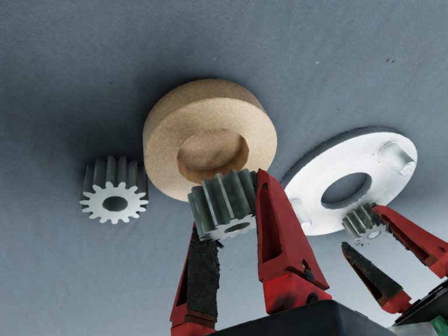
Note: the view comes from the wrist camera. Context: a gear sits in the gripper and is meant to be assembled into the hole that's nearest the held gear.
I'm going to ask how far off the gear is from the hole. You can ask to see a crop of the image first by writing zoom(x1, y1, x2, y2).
zoom(120, 60, 310, 250)
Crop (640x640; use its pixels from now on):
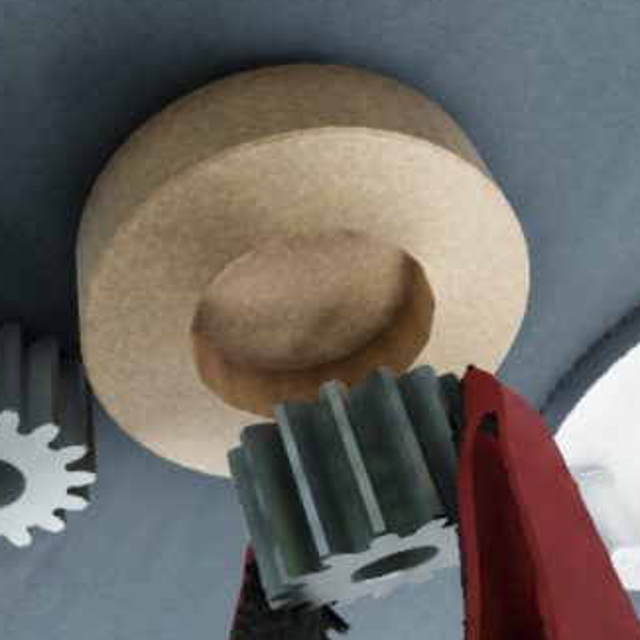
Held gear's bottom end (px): (346, 426)
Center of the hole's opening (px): (315, 331)
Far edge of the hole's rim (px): (340, 412)
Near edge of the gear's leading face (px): (332, 378)
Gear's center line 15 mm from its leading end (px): (373, 506)
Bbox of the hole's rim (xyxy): [188, 229, 434, 419]
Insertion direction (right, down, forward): [-0.23, -0.67, 0.71]
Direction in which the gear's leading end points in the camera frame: [-0.31, -0.86, 0.41]
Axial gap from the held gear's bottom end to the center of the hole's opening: 25 mm
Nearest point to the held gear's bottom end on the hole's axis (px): (344, 426)
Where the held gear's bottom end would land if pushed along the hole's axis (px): (316, 332)
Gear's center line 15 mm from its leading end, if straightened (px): (367, 493)
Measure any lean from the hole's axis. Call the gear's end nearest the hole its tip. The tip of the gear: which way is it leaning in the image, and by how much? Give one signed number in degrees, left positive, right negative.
2°
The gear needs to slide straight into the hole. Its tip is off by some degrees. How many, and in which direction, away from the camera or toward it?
21 degrees, toward the camera.
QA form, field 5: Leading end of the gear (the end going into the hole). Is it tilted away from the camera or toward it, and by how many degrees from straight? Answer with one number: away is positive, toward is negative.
-21°
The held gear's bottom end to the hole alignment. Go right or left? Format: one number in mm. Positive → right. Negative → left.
0
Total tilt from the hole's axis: 21°
